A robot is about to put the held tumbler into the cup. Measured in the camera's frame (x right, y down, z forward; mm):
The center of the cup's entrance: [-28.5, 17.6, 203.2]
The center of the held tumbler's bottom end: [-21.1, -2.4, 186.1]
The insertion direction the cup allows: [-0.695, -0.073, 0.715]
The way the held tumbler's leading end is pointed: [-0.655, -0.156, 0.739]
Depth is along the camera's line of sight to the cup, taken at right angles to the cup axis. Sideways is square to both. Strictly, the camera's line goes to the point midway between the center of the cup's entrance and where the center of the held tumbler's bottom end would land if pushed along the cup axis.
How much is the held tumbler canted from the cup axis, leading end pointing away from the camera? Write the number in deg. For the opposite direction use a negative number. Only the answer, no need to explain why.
2

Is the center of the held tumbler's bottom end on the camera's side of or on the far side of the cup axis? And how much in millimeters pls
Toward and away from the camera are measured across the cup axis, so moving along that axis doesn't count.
camera's side, 10 mm

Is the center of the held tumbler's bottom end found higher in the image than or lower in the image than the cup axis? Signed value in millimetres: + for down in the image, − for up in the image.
-20

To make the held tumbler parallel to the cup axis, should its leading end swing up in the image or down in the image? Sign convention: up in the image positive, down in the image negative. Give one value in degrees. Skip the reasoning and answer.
-5
